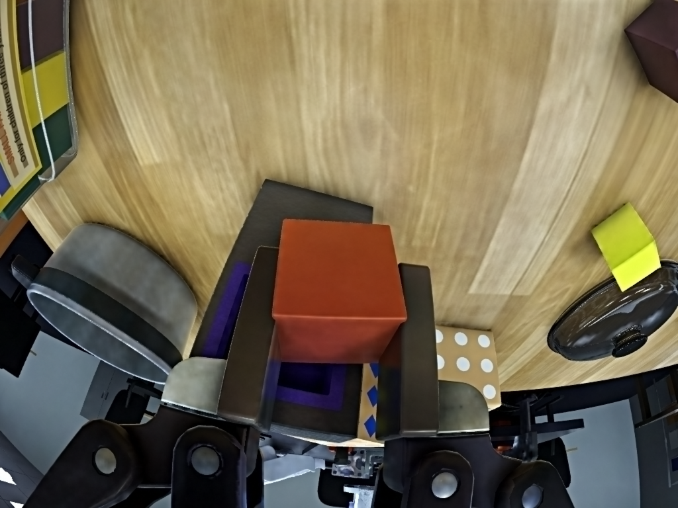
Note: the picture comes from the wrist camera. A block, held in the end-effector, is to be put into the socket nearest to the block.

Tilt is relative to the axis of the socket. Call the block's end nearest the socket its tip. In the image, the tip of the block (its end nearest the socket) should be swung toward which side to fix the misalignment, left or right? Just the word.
left
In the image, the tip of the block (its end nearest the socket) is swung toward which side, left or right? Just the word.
right
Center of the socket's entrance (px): (281, 331)
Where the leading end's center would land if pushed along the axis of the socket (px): (326, 324)
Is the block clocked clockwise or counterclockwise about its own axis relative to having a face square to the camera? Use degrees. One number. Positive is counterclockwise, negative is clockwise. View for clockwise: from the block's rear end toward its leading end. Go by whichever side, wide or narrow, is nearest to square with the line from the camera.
+10.2
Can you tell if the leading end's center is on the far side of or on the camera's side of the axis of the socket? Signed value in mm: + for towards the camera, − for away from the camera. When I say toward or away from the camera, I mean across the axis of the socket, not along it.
-6.9
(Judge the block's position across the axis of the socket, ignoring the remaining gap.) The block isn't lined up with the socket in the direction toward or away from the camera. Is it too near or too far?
Too far
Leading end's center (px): (328, 320)
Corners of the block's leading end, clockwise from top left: (285, 280), (370, 283), (378, 363), (279, 362)
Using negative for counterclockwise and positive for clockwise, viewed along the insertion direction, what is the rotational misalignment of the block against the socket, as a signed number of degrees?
-8.3°
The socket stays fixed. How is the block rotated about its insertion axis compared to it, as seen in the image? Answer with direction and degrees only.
counterclockwise 8.3 degrees
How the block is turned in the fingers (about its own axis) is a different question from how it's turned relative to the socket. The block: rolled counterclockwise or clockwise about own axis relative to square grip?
Counterclockwise
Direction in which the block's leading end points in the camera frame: [-0.11, 0.64, 0.76]
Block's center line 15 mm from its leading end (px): (334, 290)
